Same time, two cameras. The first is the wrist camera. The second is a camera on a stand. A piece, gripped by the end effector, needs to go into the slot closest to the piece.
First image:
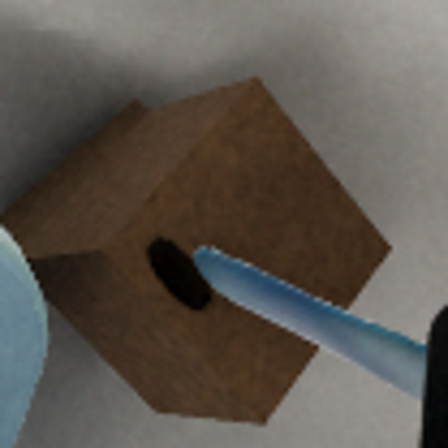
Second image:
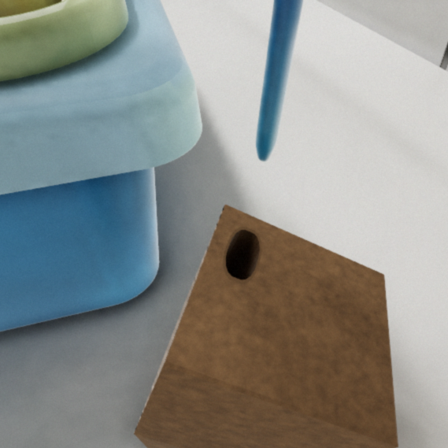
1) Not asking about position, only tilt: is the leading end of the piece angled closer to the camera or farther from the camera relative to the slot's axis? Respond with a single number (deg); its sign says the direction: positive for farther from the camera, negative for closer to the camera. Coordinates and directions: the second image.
+8
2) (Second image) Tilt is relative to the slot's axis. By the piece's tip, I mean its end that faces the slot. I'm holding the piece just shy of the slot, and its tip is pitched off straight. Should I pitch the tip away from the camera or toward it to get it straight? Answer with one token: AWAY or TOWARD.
TOWARD
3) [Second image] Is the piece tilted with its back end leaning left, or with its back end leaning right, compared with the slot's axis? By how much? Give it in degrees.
13° left
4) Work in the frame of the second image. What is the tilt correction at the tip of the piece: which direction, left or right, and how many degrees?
Left, 13°
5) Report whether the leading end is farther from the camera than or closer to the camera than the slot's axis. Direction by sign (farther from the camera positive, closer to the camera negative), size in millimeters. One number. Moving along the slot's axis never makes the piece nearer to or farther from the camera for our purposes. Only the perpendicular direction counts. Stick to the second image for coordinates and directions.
+5.0
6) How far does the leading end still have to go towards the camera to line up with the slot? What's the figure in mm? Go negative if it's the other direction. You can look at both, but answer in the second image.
+5.0
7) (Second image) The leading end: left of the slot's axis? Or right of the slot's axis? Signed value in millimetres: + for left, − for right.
+5.1
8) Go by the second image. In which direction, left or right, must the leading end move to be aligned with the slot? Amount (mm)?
5.1 mm right
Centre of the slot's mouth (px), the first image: (179, 274)
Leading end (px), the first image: (203, 265)
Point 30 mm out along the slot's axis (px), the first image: (270, 267)
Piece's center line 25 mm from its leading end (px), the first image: (273, 300)
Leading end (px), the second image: (264, 156)
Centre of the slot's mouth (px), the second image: (243, 253)
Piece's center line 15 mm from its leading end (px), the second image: (277, 74)
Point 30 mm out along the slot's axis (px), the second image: (305, 136)
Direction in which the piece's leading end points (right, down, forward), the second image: [-0.10, 0.54, 0.84]
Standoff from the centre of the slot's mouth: 20.6 mm
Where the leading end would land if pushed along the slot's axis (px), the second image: (230, 230)
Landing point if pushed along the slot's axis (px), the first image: (145, 270)
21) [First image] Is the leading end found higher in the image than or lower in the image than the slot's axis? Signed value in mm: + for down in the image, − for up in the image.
-1.2
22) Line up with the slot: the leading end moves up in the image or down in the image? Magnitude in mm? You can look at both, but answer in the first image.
1.2 mm down
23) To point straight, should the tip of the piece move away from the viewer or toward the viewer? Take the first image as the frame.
toward
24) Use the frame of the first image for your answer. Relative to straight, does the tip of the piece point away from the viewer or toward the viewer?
away
